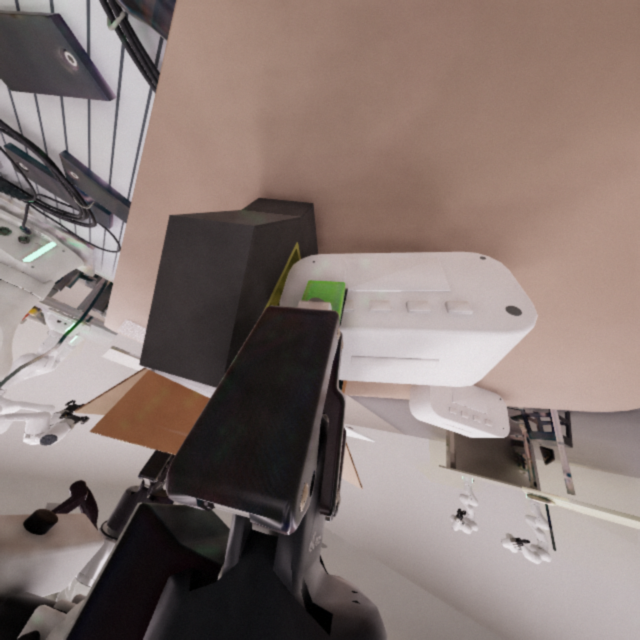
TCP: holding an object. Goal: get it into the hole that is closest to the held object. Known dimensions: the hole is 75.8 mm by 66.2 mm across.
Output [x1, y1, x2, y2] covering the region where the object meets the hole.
[150, 180, 540, 570]
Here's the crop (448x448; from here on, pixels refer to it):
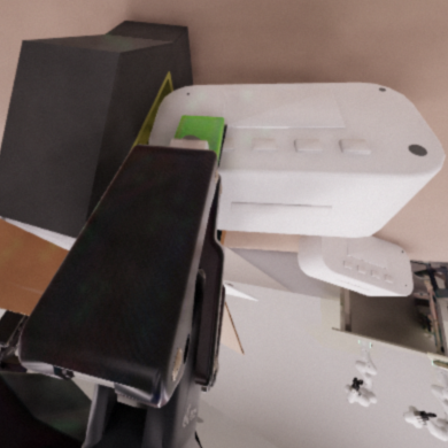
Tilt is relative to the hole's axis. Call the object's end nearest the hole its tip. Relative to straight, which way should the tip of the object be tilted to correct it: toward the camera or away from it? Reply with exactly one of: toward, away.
away
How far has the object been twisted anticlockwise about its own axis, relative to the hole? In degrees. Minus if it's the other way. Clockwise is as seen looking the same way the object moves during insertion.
-9
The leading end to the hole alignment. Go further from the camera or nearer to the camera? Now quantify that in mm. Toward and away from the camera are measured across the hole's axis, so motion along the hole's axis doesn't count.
Can't tell exactly from this view: probably between 3.0 mm nearer and 7.0 mm further. A closer look or another angle would help.
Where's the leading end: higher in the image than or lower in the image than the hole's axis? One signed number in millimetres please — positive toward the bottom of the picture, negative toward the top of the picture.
-0.8
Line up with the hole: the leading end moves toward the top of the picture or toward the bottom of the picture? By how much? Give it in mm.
Down, 0.8 mm
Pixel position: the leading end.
(163, 155)
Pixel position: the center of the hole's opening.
(157, 156)
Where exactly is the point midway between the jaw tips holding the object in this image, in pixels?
(209, 157)
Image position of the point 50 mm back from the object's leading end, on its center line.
(242, 157)
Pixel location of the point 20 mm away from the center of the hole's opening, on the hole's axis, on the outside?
(186, 162)
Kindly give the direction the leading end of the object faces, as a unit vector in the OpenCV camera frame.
[-0.99, -0.02, 0.13]
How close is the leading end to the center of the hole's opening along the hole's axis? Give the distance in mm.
4.9 mm
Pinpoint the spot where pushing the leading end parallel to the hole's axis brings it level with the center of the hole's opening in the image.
(156, 154)
